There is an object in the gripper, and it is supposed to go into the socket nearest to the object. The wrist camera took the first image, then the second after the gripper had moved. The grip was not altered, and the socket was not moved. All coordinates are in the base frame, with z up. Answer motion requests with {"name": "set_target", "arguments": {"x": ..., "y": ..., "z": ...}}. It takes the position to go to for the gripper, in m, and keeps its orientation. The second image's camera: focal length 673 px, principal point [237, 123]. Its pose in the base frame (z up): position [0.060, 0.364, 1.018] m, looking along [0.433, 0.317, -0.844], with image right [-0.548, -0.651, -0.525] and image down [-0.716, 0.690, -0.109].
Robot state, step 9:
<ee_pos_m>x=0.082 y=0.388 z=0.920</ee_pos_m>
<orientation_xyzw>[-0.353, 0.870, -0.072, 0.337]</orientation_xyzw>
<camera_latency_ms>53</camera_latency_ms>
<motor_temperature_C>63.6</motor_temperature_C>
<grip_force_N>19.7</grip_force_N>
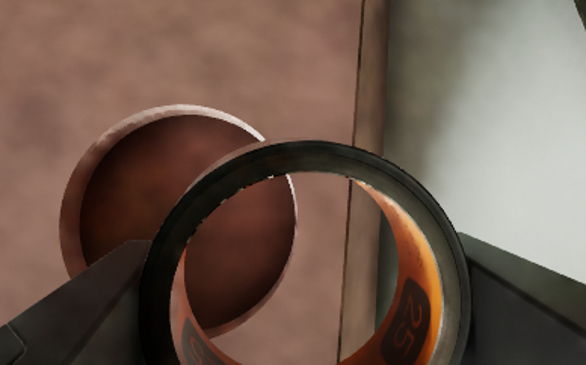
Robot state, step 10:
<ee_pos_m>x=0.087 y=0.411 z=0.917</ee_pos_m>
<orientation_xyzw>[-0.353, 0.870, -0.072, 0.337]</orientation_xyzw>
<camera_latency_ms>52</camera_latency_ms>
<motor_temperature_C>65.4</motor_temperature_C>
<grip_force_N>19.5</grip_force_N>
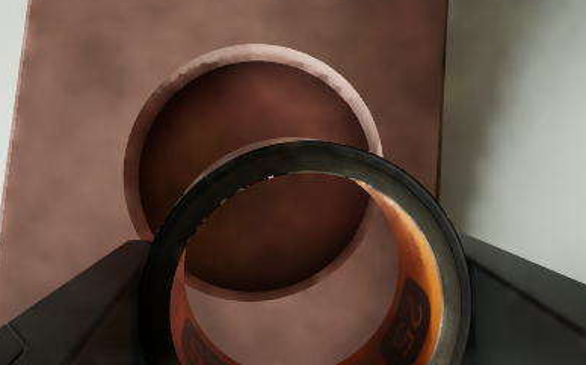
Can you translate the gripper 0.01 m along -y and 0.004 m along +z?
{"name": "set_target", "arguments": {"x": 0.087, "y": 0.401, "z": 0.921}}

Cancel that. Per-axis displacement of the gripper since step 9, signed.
x=0.005 y=0.023 z=-0.003

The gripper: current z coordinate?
0.917

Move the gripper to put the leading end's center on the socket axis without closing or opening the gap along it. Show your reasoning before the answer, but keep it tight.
Now at x=0.087 y=0.411 z=0.917
Move by x=0.018 y=-0.007 z=0.003
x: 0.087 + 0.018 = 0.105
y: 0.411 - 0.007 = 0.404
z: 0.917 + 0.003 = 0.920
Final answer: {"name": "set_target", "arguments": {"x": 0.105, "y": 0.404, "z": 0.920}}
